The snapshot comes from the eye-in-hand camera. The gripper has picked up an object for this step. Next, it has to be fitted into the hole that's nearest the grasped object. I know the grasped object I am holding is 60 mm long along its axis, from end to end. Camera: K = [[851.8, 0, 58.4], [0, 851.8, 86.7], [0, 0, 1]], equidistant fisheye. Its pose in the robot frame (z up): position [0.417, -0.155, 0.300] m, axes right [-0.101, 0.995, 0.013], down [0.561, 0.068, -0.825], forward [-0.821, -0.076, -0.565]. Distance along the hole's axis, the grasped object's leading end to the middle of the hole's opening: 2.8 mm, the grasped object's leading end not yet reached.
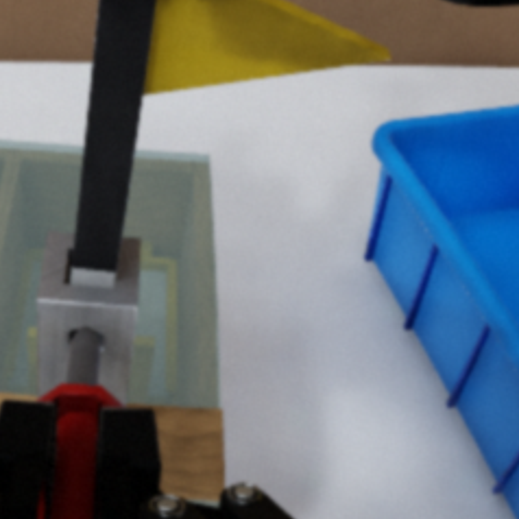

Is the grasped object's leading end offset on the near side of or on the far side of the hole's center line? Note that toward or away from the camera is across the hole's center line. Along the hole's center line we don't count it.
near side

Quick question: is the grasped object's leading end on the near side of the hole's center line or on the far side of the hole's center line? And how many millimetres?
near side, 7 mm

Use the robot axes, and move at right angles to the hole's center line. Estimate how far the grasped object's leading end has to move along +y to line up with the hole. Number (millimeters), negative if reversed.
0

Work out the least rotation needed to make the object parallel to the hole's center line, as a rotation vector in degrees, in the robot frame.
[0, 16, -1]

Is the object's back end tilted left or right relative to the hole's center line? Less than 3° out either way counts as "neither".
neither

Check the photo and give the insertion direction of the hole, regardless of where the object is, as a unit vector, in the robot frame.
[-1.00, 0.00, 0.00]

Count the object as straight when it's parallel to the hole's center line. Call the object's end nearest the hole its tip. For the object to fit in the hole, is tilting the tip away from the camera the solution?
No

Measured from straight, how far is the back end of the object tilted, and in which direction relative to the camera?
16°, toward the camera
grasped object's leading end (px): (85, 332)
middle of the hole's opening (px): (85, 341)
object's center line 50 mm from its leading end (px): (71, 514)
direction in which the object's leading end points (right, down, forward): [0.07, -0.31, 0.95]
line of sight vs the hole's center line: 51°
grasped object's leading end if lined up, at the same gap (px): (84, 352)
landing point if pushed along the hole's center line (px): (87, 321)
